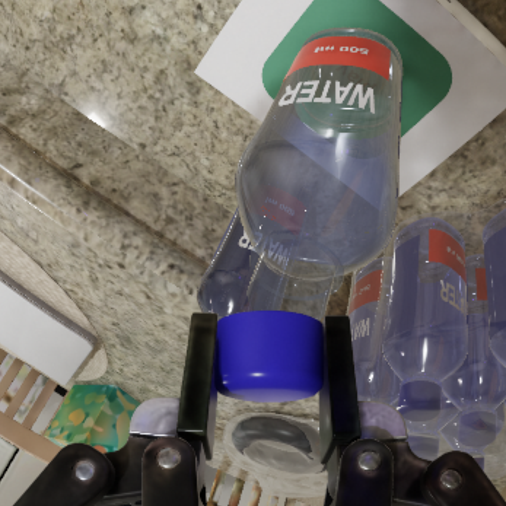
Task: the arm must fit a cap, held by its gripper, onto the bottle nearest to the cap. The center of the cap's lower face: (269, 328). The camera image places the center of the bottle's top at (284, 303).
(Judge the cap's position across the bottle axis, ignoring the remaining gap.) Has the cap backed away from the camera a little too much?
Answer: No
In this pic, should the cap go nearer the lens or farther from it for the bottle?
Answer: Farther
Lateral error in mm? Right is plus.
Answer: -2 mm
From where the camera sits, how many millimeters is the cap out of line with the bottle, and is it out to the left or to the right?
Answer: 2 mm, to the left
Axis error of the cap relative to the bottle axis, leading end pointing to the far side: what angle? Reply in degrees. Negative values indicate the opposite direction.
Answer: -13
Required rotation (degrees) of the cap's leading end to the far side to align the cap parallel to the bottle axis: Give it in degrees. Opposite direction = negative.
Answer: 13
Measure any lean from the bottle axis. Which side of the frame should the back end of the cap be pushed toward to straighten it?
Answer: Left
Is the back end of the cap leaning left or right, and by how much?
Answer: Right, 16°
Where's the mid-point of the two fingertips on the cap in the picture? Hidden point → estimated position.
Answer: (269, 331)
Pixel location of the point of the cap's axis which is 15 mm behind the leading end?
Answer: (268, 378)
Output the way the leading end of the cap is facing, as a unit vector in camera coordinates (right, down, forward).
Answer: [0.04, -0.78, 0.62]
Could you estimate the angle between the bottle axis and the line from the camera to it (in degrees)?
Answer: 55°
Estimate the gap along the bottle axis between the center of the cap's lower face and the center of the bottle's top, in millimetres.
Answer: 13 mm
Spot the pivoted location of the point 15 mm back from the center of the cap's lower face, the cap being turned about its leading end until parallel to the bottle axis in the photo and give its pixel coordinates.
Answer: (253, 372)
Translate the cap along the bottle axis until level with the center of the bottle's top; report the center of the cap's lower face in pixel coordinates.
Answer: (280, 294)
